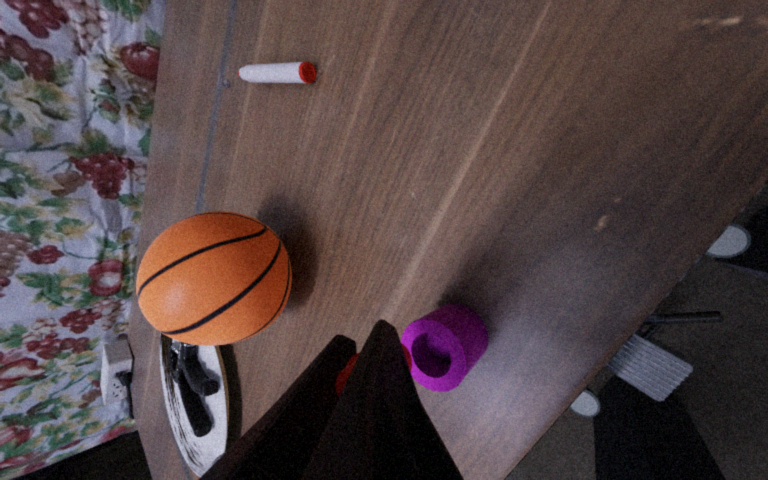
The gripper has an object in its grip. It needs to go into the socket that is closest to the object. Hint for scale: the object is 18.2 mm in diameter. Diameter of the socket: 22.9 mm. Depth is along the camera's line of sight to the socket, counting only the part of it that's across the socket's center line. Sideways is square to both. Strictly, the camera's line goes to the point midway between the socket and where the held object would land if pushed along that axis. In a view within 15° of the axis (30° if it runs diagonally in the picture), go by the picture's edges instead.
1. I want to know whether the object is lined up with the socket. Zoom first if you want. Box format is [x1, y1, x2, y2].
[330, 290, 470, 430]
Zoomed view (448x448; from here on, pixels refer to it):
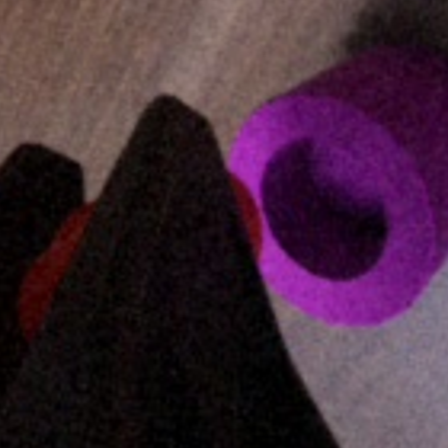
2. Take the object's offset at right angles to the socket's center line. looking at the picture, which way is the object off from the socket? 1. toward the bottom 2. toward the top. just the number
2
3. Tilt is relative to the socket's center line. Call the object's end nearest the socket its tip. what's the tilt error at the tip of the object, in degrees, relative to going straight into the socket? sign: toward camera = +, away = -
-18°
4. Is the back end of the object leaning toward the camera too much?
Yes
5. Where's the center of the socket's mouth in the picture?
[320, 208]
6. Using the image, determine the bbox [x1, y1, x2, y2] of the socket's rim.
[260, 138, 386, 281]
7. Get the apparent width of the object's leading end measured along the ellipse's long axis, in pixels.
138 px
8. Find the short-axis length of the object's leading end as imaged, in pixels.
116 px
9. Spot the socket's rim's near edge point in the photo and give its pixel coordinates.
[369, 174]
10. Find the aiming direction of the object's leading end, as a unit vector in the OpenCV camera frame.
[0.38, 0.18, 0.91]
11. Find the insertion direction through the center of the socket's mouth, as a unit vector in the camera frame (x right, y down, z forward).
[0.59, -0.03, 0.80]
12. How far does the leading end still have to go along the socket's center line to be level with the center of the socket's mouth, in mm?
25.8 mm
